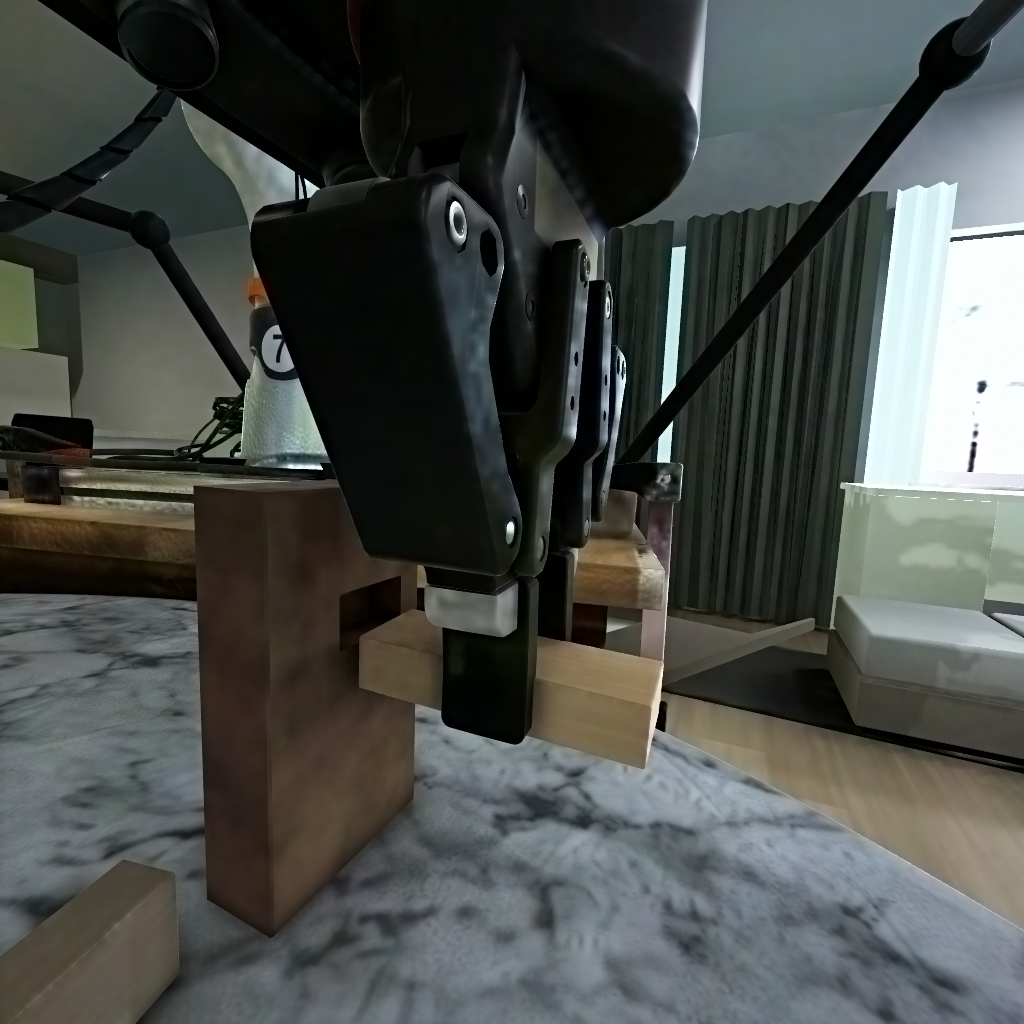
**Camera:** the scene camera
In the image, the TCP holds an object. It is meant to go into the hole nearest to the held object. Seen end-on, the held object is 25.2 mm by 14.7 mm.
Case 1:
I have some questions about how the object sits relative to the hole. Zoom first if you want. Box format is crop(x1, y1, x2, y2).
crop(310, 370, 750, 810)
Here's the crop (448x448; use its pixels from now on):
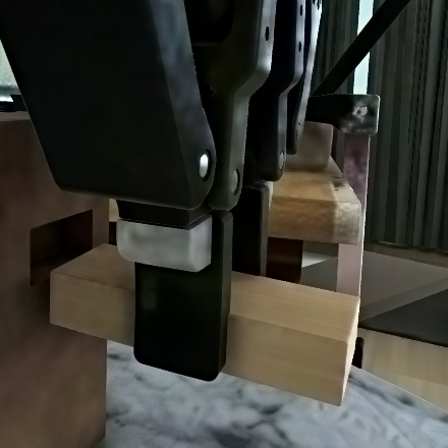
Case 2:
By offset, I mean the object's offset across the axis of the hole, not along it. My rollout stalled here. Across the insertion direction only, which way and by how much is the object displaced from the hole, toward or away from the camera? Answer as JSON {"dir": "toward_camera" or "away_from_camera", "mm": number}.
{"dir": "away_from_camera", "mm": 3}
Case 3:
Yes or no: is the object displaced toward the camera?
No
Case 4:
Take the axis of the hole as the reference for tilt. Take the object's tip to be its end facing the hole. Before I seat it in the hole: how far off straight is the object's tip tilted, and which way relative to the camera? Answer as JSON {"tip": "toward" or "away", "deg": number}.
{"tip": "toward", "deg": 4}
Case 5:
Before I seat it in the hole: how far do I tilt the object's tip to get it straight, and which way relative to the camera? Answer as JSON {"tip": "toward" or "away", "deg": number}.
{"tip": "away", "deg": 4}
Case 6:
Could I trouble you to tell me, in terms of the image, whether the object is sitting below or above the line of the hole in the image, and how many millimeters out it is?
Below, 9 mm
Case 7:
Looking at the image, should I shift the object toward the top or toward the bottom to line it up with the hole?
Shift it toward the top of the image.
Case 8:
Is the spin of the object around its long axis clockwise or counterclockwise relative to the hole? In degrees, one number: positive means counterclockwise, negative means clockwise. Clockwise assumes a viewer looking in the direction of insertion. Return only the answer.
1
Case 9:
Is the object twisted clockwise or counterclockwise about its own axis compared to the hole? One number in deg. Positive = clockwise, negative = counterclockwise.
-1
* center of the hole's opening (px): (63, 245)
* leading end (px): (78, 280)
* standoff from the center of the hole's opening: 6 mm
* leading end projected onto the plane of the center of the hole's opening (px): (62, 276)
